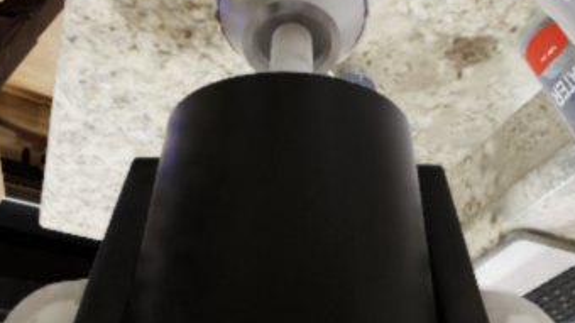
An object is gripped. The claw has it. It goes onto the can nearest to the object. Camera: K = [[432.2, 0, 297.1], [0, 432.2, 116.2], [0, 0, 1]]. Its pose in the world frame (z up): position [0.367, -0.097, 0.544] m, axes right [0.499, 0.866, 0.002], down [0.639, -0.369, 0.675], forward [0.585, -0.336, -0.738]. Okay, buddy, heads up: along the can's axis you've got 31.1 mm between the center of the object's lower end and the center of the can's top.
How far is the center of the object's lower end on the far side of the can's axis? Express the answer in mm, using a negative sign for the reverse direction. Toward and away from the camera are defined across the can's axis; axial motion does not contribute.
-4.5

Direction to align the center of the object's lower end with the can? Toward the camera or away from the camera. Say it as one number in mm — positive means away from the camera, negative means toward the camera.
4.5

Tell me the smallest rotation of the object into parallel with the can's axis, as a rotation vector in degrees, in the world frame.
[-9, -13, 0]

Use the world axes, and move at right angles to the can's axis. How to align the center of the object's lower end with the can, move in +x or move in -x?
+x

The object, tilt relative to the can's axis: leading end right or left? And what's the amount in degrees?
right, 0.8°

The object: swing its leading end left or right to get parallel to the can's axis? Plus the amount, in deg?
left, 0.8°

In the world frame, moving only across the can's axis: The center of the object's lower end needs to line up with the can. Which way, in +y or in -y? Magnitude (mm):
-y, 2.2 mm

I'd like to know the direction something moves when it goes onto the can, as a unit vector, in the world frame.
[0.00, 0.00, -1.00]

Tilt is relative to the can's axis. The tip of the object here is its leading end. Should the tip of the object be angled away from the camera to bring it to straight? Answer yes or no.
yes

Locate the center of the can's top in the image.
(291, 73)

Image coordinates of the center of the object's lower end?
(289, 143)

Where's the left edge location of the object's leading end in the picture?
(170, 140)

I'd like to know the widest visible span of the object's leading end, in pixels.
243 px

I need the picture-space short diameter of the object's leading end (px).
119 px

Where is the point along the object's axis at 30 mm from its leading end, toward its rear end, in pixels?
(284, 290)

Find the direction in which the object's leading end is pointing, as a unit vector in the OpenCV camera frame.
[0.02, -0.85, 0.53]

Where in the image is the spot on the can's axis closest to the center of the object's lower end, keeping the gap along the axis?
(290, 157)

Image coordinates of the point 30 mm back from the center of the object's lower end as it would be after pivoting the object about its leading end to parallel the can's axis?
(287, 274)

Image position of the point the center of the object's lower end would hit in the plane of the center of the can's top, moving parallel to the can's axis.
(290, 60)
